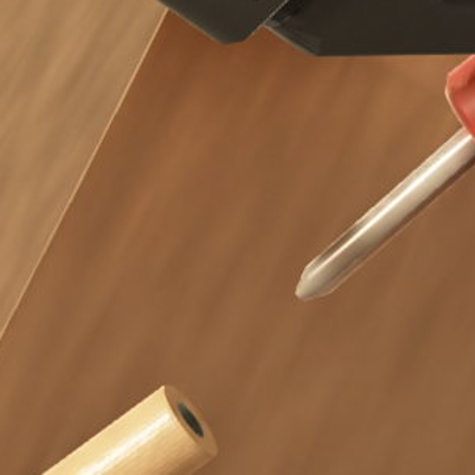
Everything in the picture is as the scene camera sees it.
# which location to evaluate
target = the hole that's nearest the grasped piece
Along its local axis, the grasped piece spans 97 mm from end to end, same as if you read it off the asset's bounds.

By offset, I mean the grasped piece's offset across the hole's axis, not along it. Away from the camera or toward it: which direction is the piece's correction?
Away from the camera.
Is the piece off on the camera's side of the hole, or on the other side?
the camera's side
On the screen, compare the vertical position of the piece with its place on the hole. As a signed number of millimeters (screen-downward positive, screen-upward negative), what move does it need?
+5.1 mm
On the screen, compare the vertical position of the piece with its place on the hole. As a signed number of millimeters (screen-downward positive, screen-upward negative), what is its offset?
-5.1 mm
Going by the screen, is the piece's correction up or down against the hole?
The correction is down on the screen.
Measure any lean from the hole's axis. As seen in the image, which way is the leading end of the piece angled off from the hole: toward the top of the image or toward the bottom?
bottom
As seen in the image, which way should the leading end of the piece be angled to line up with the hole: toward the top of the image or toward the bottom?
top
